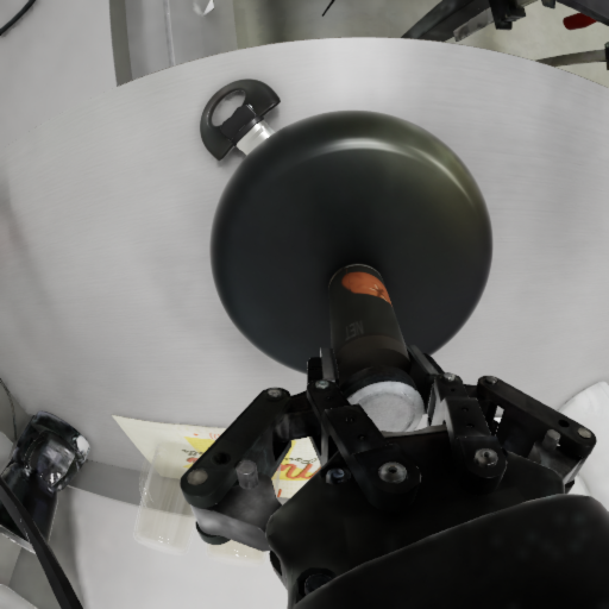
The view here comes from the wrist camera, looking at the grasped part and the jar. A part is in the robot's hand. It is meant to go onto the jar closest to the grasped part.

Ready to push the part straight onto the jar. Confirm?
Not yet. Tilt the part's back end 5 deg to the left and 10 deg away from the viewer, pivoting on its leading end. Shift the part 0.8 mm to the right and 3.4 mm toward the viewer. Then slide it straight on.
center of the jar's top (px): (373, 378)
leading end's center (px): (375, 400)
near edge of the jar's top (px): (367, 349)
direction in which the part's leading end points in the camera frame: [-0.01, -0.37, 0.93]
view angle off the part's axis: 42 deg
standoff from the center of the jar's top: 11.6 mm
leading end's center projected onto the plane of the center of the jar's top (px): (372, 383)
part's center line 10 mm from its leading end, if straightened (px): (378, 417)
